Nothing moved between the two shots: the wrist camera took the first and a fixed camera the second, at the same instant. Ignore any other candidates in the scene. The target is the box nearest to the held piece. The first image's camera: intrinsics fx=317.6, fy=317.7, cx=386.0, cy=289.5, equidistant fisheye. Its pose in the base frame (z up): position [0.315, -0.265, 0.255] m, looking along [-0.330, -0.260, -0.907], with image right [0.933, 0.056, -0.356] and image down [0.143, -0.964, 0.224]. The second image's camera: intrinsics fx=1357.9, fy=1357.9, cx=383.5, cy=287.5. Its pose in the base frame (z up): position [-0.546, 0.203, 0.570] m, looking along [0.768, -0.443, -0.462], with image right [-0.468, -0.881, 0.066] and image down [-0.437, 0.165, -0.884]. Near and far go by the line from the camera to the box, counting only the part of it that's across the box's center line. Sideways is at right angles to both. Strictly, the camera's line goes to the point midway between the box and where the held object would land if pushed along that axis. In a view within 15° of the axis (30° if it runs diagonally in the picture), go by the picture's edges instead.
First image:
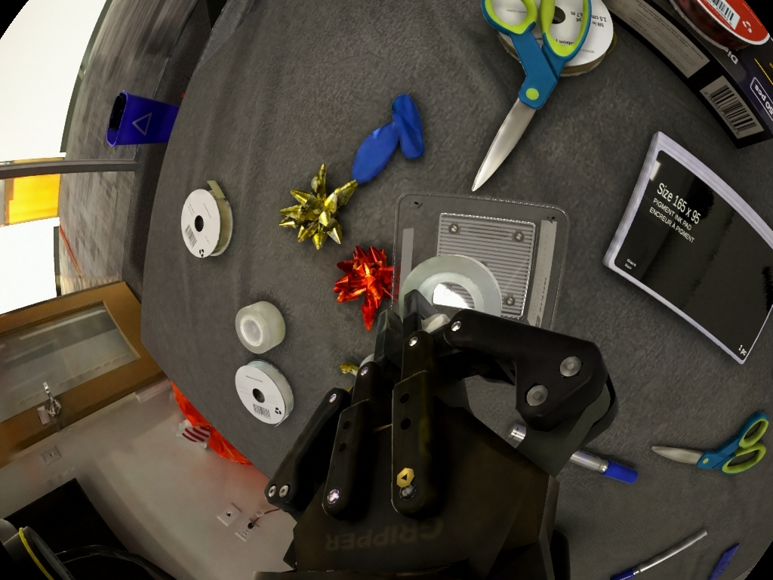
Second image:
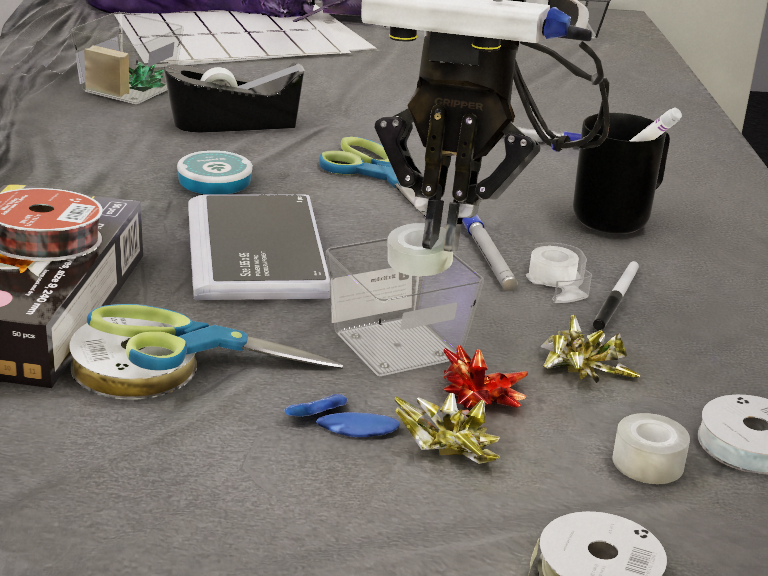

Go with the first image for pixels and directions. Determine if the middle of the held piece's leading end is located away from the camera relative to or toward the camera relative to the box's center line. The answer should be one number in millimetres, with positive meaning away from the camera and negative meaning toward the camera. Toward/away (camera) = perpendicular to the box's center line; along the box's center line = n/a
12
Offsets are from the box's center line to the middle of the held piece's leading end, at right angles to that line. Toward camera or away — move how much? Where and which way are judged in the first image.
12 mm toward the camera.
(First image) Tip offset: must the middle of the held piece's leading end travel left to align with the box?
no
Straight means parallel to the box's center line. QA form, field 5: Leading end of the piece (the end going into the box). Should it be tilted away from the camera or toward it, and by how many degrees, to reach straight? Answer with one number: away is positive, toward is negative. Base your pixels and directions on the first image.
-5°
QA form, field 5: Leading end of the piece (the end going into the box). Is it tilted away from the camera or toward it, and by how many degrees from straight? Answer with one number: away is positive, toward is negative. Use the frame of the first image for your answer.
5°
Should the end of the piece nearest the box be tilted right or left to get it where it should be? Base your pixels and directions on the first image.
left
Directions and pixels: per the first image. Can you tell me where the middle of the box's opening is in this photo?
(473,285)
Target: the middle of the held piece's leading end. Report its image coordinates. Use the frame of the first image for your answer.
(454,302)
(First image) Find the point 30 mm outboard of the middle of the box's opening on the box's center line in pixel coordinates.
(467,298)
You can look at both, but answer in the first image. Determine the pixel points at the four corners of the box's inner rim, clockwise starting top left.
(399,194), (567,211), (538,373), (389,346)
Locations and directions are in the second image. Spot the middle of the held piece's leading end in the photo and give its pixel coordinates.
(420,259)
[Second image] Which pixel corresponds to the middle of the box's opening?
(404,264)
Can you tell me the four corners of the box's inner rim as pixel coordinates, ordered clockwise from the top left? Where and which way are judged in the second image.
(325,249), (426,232), (484,280), (379,300)
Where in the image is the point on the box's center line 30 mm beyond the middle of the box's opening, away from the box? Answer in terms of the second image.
(406,231)
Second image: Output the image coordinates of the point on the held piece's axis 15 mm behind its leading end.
(420,243)
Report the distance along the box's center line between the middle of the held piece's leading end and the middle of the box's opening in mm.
7 mm
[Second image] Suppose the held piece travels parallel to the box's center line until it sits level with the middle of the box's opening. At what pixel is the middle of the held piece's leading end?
(419,267)
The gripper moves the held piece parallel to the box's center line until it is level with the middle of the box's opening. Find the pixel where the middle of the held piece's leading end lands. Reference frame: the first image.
(456,299)
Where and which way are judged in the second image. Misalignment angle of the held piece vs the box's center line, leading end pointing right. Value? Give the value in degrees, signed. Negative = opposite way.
4
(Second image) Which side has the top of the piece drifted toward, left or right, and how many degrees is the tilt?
Left, 4°
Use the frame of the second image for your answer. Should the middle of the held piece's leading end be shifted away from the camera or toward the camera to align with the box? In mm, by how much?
away, 3 mm
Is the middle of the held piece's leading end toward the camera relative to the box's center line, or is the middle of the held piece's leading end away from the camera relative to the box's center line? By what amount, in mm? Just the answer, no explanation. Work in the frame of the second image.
toward, 3 mm
